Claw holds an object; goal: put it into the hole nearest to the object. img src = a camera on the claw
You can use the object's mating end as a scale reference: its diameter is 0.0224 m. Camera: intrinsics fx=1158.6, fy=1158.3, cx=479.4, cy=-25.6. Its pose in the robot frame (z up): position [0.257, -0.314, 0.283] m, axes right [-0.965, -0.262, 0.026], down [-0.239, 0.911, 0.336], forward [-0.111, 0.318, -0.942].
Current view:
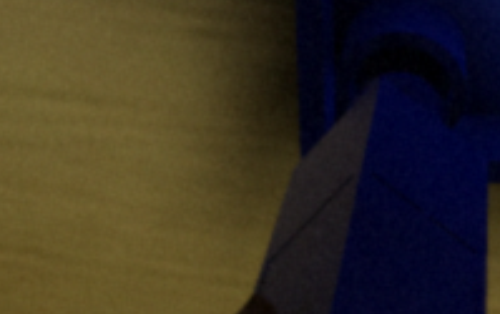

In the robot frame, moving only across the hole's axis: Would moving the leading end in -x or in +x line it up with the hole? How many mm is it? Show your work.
Move right ≈ -0.1 mm, along [-0.99, -0.16, 0.00]
Move away from the camera ≈ 0.2 mm, along [-0.16, 0.99, 0.00]
x: -0.1 × -0.99 + 0.2 × -0.16 = 0.1 mm
Answer: +x, 0.1 mm

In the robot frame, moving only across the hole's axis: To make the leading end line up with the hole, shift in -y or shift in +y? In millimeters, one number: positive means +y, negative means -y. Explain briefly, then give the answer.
Move right ≈ -0.1 mm, along [-0.99, -0.16, 0.00]
Move away from the camera ≈ 0.2 mm, along [-0.16, 0.99, 0.00]
y: -0.1 × -0.16 + 0.2 × 0.99 = 0.2 mm
Answer: 0.2

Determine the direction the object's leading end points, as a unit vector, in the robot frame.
[-0.03, -0.03, -1.00]

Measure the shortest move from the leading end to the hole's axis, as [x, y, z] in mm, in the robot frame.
[0.1, 0.3, 0.0]

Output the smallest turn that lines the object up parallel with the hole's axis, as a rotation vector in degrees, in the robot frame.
[2, -2, 0]

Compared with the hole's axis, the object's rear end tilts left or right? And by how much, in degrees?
left, 2 degrees

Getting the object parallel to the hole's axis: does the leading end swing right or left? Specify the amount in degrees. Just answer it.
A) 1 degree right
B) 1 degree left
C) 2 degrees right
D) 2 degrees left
D

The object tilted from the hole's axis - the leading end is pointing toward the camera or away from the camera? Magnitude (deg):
toward, 1 degree

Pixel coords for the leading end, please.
[399, 110]

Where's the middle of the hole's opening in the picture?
[400, 92]

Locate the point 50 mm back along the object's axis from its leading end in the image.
[379, 230]

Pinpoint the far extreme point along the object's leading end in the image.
[396, 149]

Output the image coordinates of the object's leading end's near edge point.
[403, 70]

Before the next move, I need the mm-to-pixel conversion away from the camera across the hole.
3.8

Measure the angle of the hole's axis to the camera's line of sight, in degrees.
26 degrees

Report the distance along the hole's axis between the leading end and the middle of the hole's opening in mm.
10.0 mm

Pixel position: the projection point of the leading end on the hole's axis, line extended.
[399, 111]

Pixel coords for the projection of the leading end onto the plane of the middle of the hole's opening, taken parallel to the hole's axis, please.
[401, 91]
